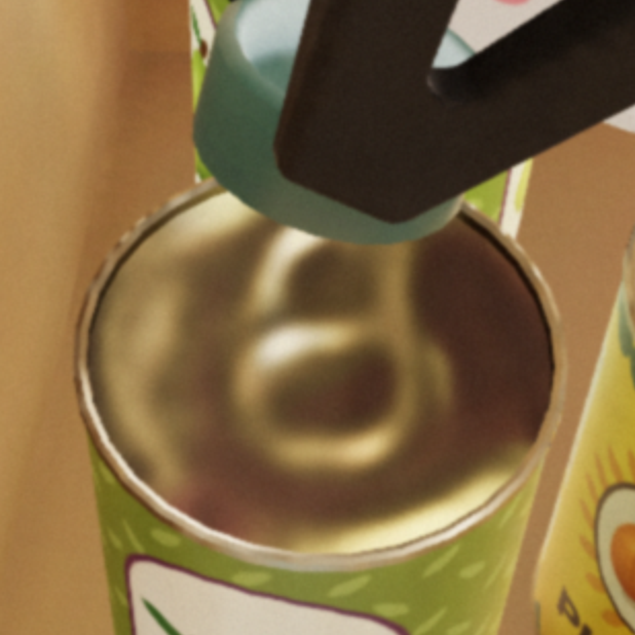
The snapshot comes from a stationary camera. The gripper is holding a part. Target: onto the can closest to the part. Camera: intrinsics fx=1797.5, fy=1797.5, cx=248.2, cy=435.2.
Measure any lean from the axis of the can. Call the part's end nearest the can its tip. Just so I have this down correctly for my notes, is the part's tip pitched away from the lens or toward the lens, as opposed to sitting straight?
Toward
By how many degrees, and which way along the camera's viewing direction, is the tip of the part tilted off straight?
16° toward the camera
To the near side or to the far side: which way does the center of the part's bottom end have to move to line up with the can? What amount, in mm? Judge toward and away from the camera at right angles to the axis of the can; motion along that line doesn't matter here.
0.4 mm to the far side
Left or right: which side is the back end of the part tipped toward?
Right
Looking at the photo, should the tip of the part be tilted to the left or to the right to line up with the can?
To the right.
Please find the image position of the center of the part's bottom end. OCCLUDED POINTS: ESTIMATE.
(329, 155)
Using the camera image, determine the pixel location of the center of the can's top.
(319, 355)
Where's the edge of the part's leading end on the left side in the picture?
(191, 122)
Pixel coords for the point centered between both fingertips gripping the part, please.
(302, 101)
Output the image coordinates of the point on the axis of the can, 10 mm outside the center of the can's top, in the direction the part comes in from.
(322, 304)
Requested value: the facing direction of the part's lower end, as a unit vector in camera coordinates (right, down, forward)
[-0.23, 0.71, 0.66]
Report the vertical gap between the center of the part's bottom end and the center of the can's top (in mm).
35.3
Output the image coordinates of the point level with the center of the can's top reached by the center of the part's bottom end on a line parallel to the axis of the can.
(316, 357)
